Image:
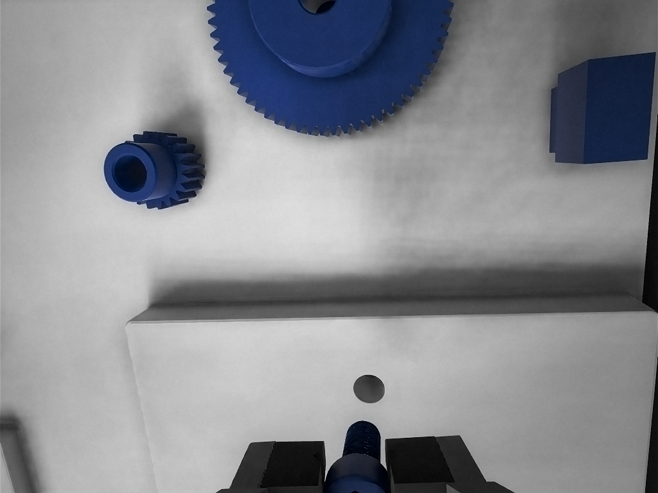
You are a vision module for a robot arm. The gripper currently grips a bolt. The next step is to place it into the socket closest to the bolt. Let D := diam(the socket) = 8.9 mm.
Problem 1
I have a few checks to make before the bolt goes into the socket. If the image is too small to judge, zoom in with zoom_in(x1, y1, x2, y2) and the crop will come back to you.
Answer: zoom_in(290, 323, 460, 493)
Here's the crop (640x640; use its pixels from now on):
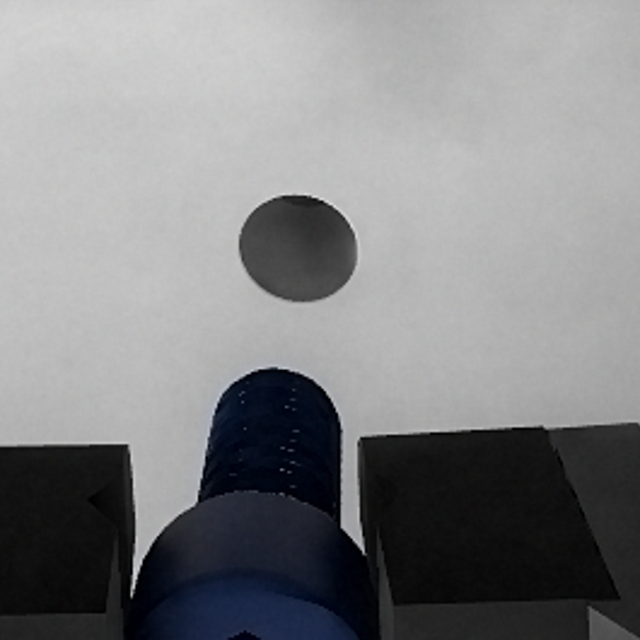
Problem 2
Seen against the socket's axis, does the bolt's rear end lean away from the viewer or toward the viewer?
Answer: Toward
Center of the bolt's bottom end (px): (276, 428)
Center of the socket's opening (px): (298, 249)
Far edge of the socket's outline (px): (293, 300)
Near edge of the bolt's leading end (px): (282, 363)
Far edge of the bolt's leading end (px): (270, 492)
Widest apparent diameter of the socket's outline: 118 px
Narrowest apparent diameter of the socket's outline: 103 px
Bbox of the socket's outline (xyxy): [240, 196, 356, 301]
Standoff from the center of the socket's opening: 21.7 mm
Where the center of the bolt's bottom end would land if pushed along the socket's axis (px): (294, 241)
